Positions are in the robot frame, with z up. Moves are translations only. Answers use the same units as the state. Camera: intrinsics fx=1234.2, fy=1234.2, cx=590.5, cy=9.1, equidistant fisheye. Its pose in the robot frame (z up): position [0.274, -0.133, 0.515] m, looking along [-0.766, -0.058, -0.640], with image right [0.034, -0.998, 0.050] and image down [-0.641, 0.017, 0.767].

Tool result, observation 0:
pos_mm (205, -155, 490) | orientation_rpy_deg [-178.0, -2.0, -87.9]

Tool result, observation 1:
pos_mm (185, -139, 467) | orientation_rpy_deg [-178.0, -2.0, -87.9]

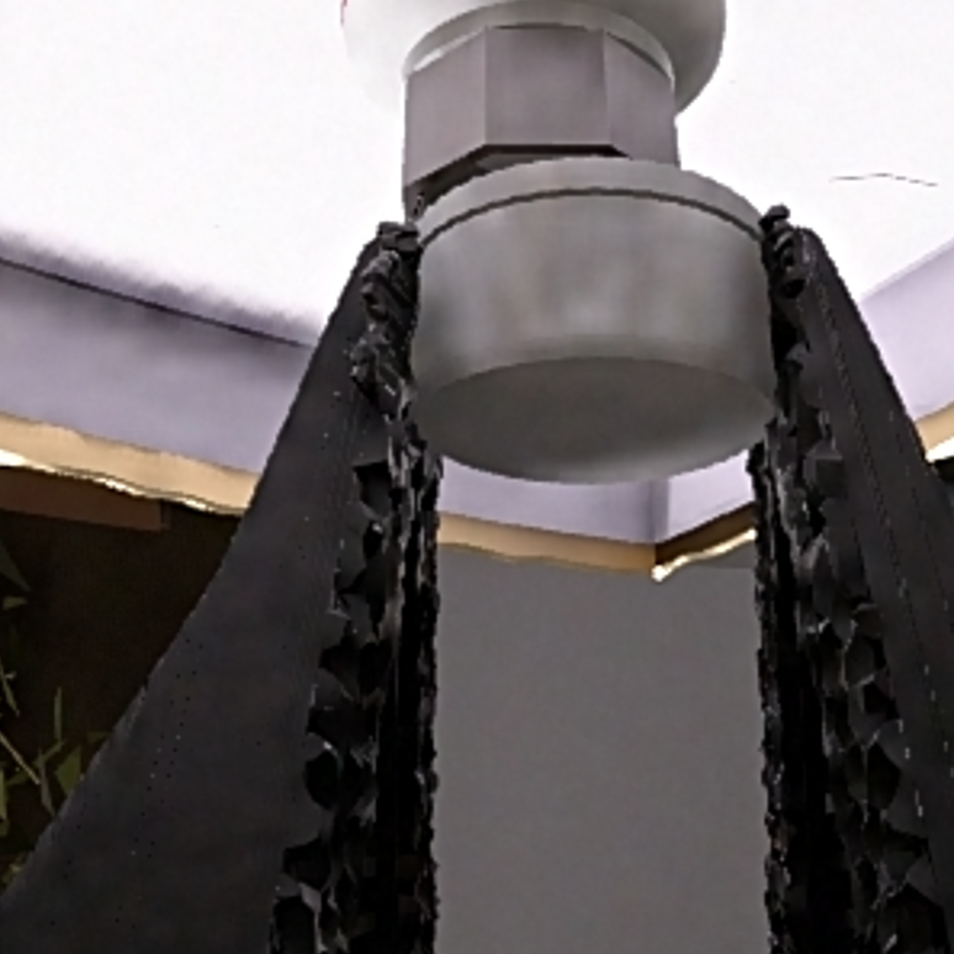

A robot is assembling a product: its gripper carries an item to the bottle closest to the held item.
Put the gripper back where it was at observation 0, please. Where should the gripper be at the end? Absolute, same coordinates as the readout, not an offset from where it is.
(205, -155, 490)

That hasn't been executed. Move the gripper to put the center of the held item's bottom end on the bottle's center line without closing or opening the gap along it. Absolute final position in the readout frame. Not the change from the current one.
(185, -135, 467)

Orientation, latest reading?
[-178.0, -2.0, -87.9]
